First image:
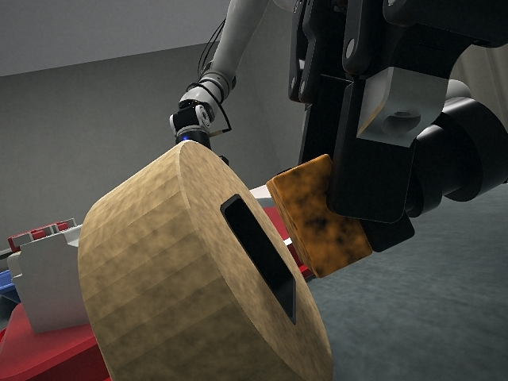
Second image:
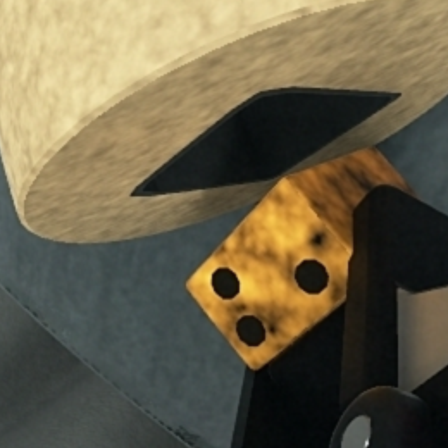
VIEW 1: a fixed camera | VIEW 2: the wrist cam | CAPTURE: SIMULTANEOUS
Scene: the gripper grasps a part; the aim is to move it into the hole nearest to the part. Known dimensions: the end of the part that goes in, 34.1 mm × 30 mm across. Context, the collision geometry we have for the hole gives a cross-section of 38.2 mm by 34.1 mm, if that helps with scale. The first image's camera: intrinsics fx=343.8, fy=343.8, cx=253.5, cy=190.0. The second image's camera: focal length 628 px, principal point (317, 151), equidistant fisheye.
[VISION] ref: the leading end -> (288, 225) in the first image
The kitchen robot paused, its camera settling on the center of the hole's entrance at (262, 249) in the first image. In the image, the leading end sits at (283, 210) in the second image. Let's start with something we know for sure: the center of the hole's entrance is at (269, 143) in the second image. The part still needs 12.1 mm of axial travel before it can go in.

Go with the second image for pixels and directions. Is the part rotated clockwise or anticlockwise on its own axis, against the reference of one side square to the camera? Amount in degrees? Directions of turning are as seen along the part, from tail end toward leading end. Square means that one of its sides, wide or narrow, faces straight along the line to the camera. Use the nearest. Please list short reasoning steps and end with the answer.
Across its leading end, its midline runs from (237, 257) to (335, 156)
Square to the camera, that would run from (220, 262) to (346, 158)
So it's rolled about 32° anticlockwise
So: 32 degrees anticlockwise
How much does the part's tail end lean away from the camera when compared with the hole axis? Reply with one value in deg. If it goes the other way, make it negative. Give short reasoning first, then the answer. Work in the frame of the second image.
If it were straight, the part would be seen about 80° from end-on
It's seen about 80° from end-on
Its tail end leans 80 - 80 = 0°
So: 0
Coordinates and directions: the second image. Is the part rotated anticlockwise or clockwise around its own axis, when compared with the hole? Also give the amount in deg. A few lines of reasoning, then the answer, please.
Across its leading end, its midline runs from (237, 257) to (335, 156)
Matched to the hole, that would run from (240, 255) to (333, 157)
So it's rolled about 3° clockwise
So: 3 degrees clockwise
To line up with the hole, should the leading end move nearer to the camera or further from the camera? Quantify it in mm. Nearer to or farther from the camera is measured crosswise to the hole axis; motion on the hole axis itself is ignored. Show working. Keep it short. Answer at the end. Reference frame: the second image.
The second image: leading end at (283, 210), hole at (269, 143)
The first image: leading end at (288, 225), hole at (262, 249)
Let g be the gap along the axis, d the offset away from the second image's camera, and s the offset to the right in the second image
s ≈ -2.3 mm
In the second image it looks 11.3 mm out along the axis: 0.96 g + 0.27 d = 11.3
In the first image it looks -2.3 mm across the axis (down is positive): 0.9 d + 0.44 s = -2.3
Solving: g = 12.2 mm, d = -1.4 mm
So: 1.4 mm further
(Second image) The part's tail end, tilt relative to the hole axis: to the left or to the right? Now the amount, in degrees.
16 degrees right
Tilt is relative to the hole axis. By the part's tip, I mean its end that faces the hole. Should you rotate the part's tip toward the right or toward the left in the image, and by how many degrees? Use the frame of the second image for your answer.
Toward the right, 16°
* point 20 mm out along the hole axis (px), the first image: (312, 219)
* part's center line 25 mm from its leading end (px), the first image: (355, 194)
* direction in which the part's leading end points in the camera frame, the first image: [-0.91, 0.41, -0.06]
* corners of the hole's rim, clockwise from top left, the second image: (132, 195), (263, 91), (394, 97), (273, 177)
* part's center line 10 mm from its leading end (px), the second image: (321, 255)
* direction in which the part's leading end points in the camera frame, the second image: [-0.64, -0.74, 0.21]
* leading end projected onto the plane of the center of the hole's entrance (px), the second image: (256, 147)
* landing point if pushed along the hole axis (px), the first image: (258, 244)
